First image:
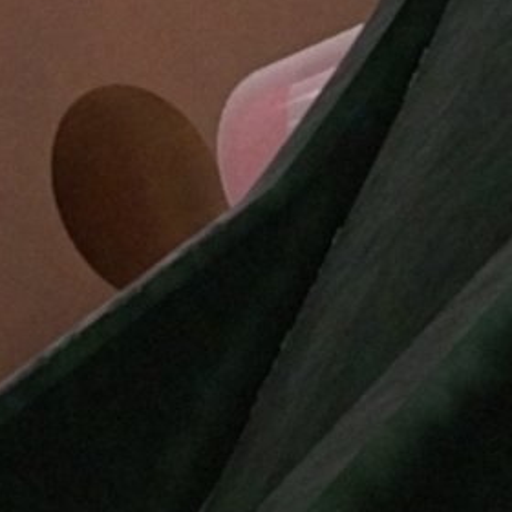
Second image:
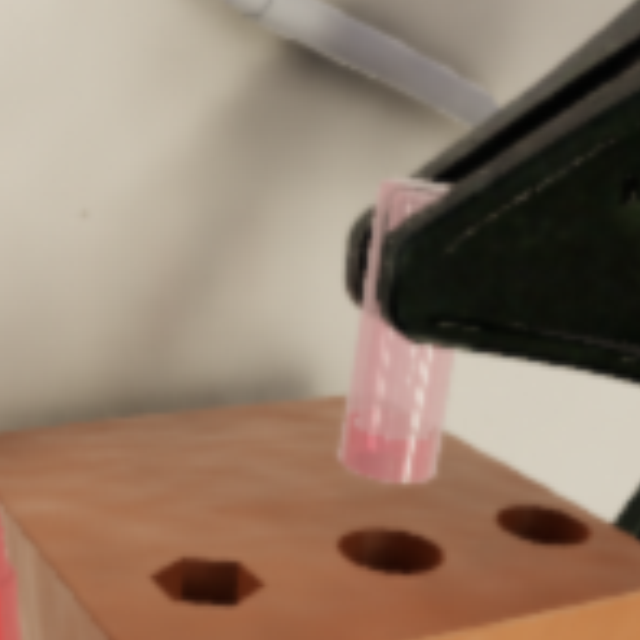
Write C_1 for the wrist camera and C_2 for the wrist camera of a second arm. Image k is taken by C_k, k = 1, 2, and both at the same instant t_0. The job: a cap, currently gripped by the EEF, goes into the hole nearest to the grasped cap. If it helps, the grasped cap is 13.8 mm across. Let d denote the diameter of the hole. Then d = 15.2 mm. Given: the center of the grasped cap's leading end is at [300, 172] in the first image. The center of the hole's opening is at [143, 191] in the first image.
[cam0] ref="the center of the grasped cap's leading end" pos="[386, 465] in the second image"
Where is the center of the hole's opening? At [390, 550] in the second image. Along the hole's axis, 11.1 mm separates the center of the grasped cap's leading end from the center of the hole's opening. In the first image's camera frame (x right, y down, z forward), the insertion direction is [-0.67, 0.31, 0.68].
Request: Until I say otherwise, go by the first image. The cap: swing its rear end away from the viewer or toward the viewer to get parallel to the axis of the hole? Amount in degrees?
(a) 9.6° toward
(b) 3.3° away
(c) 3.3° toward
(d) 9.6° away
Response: b
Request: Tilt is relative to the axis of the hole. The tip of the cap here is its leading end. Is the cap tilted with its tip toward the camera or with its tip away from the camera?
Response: It's tilted 3.3° with its tip away from the camera.
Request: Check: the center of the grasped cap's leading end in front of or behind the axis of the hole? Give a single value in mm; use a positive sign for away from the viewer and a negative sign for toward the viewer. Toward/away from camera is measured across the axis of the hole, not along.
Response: +2.4
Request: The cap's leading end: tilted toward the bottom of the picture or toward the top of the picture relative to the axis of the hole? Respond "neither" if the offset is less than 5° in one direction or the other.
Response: neither
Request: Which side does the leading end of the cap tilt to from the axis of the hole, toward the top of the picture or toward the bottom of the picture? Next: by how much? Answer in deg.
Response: Up, 1.5°
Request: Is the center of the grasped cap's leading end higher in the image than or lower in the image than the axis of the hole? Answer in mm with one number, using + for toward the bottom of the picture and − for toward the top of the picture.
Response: +3.0
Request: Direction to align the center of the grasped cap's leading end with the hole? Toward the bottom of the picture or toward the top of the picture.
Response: Up
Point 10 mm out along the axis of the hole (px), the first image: [245, 144]
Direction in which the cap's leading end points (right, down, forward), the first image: [-0.64, 0.27, 0.72]
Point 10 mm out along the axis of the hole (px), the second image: [398, 483]
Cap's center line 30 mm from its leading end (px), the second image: [419, 252]
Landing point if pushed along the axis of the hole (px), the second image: [378, 539]
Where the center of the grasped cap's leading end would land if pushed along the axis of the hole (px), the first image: [185, 221]
